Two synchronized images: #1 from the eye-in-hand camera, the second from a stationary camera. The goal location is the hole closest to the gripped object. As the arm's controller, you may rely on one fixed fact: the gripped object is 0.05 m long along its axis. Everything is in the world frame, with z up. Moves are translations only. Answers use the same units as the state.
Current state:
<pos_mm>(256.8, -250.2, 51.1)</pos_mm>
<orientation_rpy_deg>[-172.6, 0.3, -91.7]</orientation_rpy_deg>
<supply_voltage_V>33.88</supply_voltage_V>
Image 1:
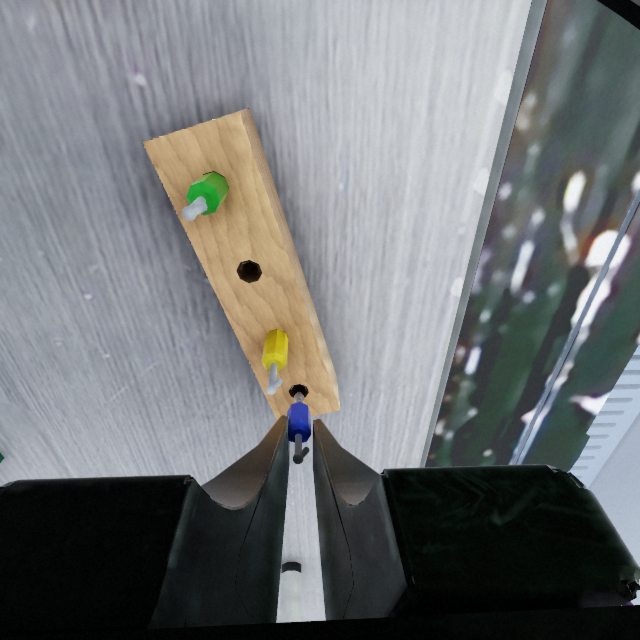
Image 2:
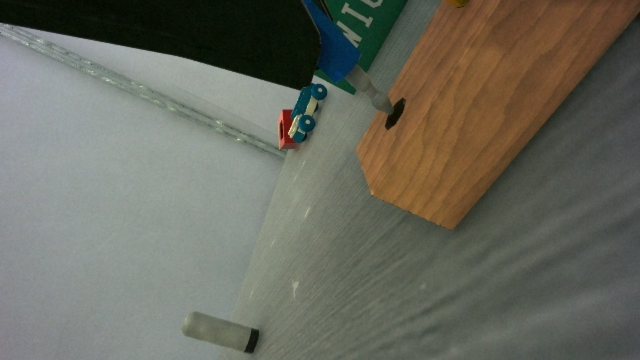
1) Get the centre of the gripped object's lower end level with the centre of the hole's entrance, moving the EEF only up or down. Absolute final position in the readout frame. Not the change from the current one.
(256.8, -250.2, 50.1)

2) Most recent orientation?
[-172.6, 0.3, -91.7]

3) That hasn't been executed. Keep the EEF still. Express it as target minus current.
(0.0, 0.0, 0.0)
